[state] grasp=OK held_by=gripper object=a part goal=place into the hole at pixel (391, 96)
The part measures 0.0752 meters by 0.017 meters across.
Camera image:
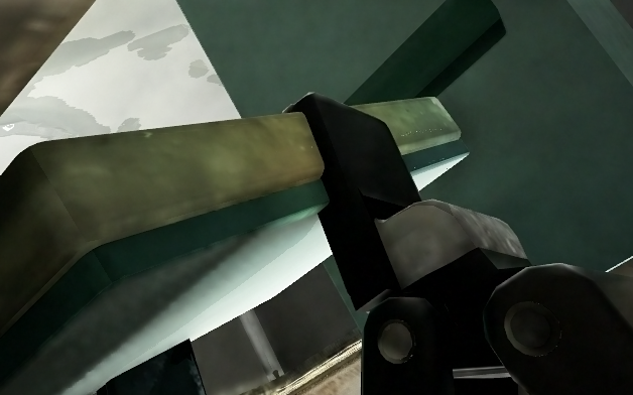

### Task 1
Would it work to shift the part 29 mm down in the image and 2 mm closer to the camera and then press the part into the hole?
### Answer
Not yet. That move goes the wrong way. Swing the part's back end 4° up in the image and 10° farther from the camera, pivoting on its leading end. Move the part 29 mm up in the image and 2 mm closer to the camera. Then guide it straight in.
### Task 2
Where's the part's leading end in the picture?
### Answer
x=347, y=205
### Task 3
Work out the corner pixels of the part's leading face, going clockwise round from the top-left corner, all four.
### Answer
x=243, y=250, x=435, y=94, x=475, y=149, x=274, y=297
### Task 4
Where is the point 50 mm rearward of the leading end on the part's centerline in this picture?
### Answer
x=236, y=248
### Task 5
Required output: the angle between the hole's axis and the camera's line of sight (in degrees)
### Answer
34°
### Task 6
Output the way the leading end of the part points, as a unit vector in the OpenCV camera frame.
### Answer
[0.48, -0.17, 0.86]
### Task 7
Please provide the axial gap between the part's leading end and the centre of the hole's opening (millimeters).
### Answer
22 mm
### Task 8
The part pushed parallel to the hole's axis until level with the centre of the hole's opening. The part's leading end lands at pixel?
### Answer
x=393, y=196
